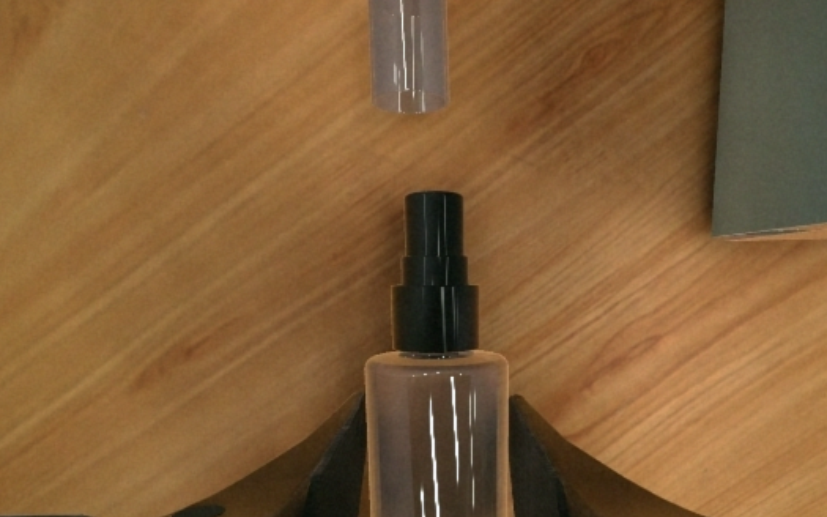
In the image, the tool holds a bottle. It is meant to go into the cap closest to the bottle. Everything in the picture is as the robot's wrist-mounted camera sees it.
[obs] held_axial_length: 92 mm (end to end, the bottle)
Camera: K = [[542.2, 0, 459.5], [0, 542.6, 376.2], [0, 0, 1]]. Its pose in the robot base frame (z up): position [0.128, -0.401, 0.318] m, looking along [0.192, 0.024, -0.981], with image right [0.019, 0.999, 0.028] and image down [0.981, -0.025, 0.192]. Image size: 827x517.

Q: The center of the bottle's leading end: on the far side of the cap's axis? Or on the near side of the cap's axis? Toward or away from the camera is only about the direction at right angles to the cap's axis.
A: Near side

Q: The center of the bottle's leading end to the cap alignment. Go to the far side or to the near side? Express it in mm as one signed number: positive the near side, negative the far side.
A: -7.2

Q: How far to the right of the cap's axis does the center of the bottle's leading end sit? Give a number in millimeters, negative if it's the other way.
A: +5.0

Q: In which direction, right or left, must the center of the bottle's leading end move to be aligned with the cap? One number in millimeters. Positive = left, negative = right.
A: +5.0

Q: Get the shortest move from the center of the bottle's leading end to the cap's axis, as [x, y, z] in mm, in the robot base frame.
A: [0.0, -5.2, -7.1]

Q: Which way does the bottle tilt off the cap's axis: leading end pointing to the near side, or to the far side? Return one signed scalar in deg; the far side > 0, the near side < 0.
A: +1

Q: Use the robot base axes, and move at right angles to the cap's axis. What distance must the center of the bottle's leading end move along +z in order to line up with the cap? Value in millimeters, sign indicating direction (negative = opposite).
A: -7.1

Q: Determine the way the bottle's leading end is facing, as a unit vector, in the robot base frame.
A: [-1.00, 0.01, -0.02]

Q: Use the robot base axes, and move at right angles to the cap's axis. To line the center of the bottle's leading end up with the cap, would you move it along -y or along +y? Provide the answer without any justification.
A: -y

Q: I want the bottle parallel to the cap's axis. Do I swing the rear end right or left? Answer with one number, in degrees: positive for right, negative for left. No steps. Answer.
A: +1

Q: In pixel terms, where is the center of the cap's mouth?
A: (410, 102)

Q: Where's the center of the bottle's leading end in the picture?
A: (433, 195)

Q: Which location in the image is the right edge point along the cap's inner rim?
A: (446, 102)

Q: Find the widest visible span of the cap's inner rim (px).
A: 71

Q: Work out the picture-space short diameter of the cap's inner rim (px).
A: 21

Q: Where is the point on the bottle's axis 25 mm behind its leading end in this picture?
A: (435, 298)

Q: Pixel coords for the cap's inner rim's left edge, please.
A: (374, 103)

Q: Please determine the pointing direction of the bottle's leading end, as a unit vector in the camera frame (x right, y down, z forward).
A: [-0.01, -0.99, -0.17]

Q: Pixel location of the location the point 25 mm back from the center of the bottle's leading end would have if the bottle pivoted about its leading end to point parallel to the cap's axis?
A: (436, 298)

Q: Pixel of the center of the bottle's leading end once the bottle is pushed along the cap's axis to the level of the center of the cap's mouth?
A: (431, 93)
